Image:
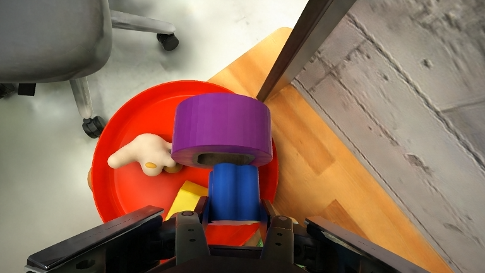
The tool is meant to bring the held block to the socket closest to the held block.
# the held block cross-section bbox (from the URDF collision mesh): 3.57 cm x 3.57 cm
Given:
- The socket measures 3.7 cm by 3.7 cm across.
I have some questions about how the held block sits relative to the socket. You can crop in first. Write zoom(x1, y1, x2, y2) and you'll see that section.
zoom(170, 150, 290, 270)
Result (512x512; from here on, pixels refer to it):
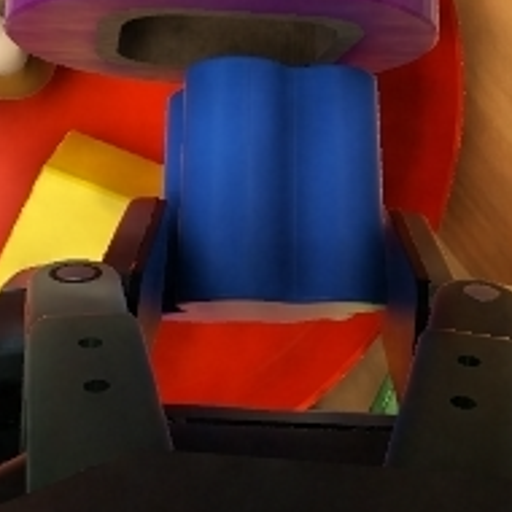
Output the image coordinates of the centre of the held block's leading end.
[269, 89]
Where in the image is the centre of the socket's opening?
[224, 44]
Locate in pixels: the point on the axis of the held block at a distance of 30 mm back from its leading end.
[269, 253]
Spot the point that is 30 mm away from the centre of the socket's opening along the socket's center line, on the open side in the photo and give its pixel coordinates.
[219, 220]
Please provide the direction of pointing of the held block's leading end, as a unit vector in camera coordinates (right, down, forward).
[-0.02, -0.90, 0.44]
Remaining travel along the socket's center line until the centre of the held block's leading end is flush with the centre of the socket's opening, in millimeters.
5.1 mm
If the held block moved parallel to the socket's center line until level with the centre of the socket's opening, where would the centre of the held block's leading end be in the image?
[270, 63]
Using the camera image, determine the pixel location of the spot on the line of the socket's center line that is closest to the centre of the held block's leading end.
[224, 73]
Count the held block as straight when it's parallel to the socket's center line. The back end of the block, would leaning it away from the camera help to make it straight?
Yes
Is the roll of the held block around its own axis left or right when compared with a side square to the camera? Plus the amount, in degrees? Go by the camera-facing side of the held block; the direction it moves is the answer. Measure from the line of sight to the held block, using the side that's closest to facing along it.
right, 16°
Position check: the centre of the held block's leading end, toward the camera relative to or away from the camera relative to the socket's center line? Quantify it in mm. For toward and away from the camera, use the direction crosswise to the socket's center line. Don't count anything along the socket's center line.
away, 14.9 mm
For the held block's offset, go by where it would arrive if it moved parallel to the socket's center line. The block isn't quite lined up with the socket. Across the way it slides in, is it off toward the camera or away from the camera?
away
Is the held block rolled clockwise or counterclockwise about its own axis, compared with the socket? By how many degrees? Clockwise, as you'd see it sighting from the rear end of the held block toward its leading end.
clockwise, 6°
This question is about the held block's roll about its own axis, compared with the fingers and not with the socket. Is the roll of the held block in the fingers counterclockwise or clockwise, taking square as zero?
clockwise
